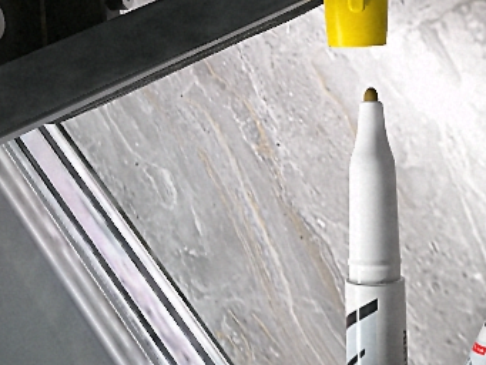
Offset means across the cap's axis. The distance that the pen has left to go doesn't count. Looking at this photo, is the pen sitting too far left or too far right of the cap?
It's sitting too far right.

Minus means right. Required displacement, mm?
2 mm

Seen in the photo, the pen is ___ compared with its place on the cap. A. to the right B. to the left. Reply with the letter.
A

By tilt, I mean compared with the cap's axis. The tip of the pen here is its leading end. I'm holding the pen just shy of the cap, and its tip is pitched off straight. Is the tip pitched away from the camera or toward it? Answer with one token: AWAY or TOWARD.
AWAY

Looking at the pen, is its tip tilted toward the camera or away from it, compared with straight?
away
